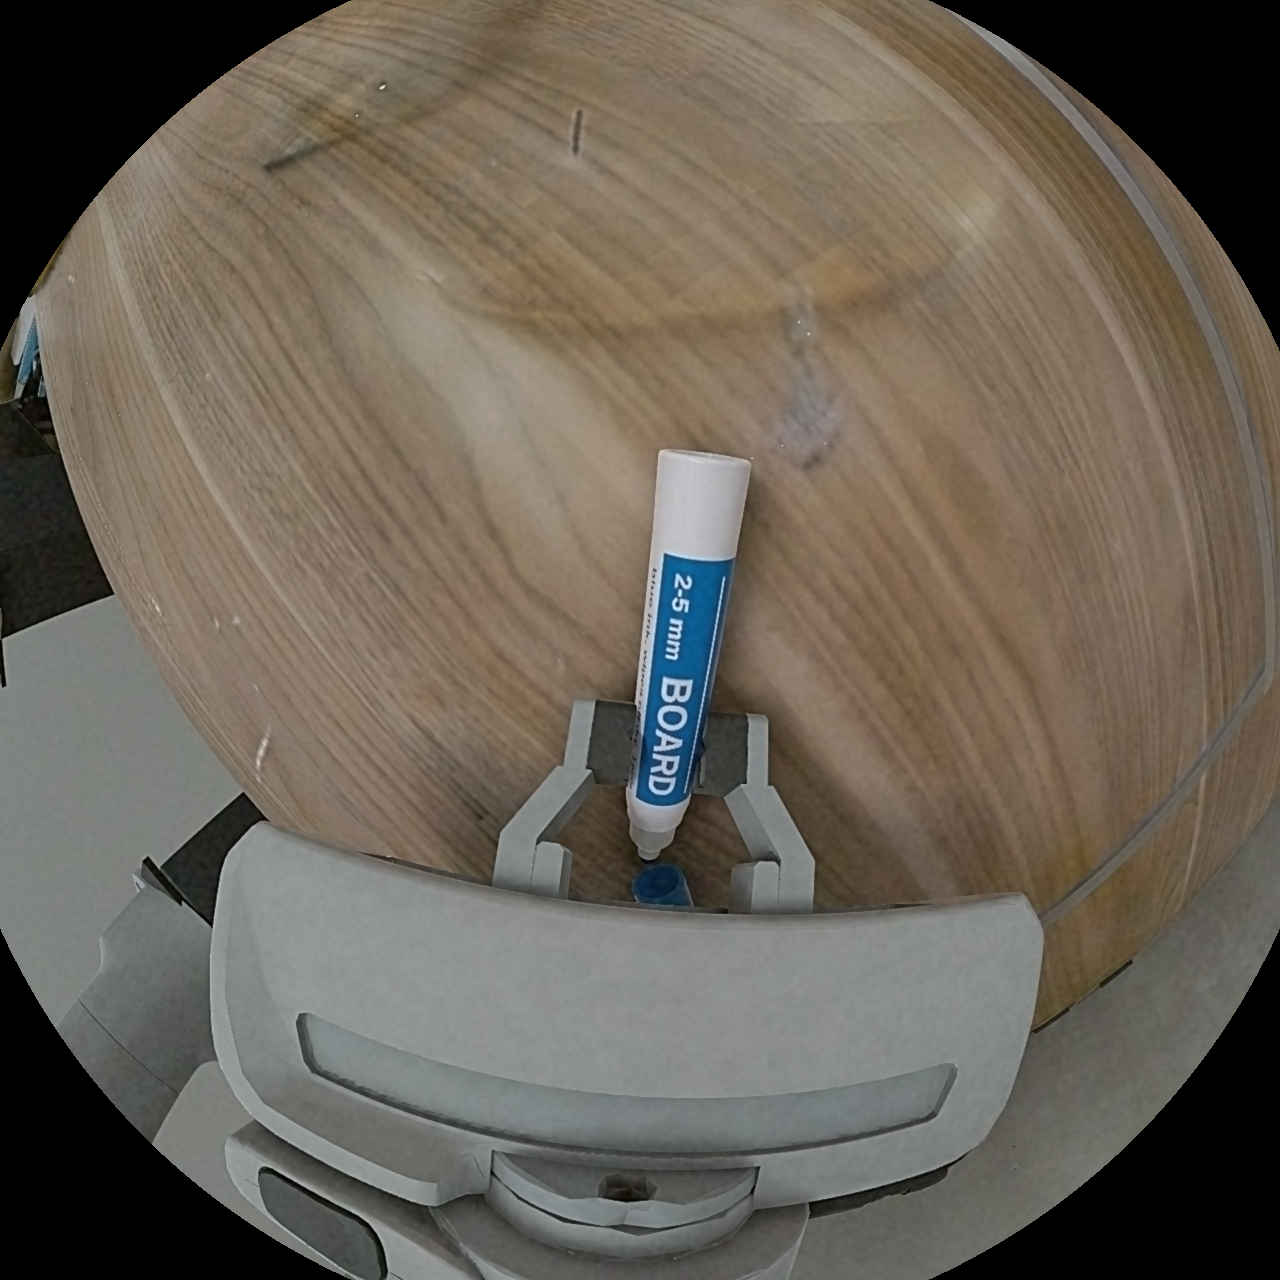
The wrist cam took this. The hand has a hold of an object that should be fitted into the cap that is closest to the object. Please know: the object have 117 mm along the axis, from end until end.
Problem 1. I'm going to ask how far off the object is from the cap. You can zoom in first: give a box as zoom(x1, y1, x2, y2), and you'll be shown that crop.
zoom(540, 770, 710, 940)
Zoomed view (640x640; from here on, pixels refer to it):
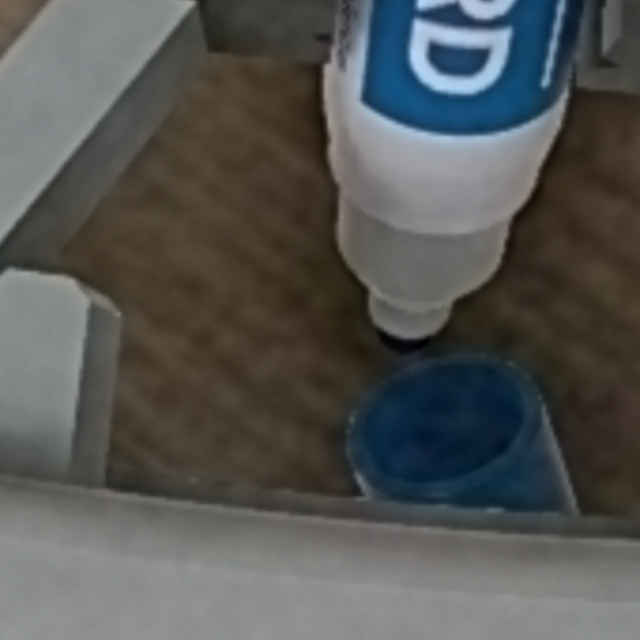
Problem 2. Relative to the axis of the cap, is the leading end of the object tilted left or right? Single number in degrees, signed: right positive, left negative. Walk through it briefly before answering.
Leading end at (400, 354)
30 mm back along its center line: (442, 103)
If it were straight, that would be at (297, 73)
The difference has a component of 124.1 px right
At about 13.68 px/mm, that's 124.1 / 13.68 = 9.1 mm
Its tail end leans asin(9.1 / 30) = 18° that way, so its leading end points left
Final answer: -18
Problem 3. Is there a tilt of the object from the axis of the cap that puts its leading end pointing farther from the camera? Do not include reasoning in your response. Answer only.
yes
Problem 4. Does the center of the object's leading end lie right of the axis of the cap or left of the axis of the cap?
left
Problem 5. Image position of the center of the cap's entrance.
(442, 421)
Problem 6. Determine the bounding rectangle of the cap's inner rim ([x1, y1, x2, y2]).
[362, 364, 523, 481]
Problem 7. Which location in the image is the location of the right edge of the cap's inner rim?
(521, 393)
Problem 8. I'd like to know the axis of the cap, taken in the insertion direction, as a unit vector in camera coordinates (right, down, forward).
[0.26, 0.92, 0.28]
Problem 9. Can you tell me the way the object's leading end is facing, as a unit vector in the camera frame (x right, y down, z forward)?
[-0.09, 0.90, 0.43]
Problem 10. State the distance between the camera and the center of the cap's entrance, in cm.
16.4 cm
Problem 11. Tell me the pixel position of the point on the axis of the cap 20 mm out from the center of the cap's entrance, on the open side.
(382, 258)
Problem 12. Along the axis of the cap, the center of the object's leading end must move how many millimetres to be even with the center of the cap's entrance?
10.6 mm
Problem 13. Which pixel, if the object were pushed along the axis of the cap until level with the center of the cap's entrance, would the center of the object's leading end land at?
(432, 437)
